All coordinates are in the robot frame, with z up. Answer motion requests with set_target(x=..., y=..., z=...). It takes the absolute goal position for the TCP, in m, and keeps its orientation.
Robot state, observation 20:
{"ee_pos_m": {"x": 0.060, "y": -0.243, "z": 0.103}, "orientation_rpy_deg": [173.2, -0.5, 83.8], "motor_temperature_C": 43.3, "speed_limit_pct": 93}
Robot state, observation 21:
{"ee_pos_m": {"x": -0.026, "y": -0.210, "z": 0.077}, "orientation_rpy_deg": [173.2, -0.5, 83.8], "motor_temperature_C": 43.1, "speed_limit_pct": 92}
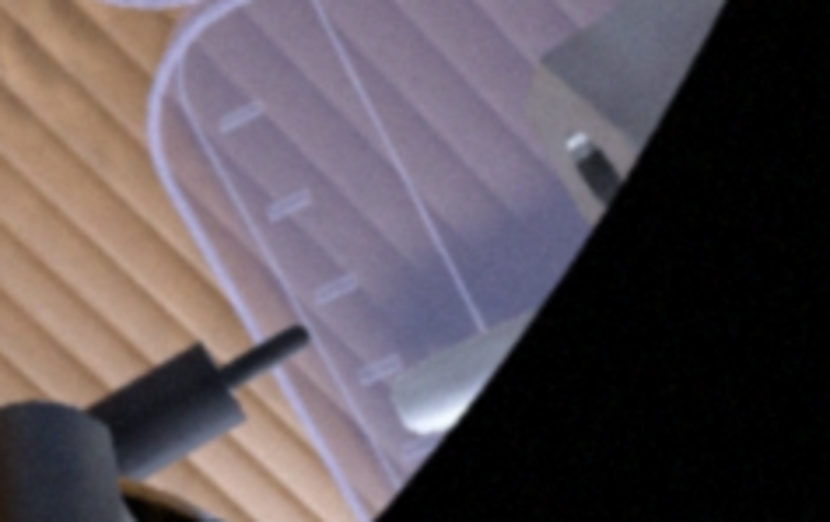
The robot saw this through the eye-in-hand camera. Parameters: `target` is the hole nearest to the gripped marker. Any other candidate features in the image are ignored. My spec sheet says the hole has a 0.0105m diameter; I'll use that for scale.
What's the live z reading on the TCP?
0.077
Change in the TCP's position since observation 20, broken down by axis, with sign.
{"x": -0.086, "y": 0.033, "z": -0.026}
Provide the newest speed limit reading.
92%
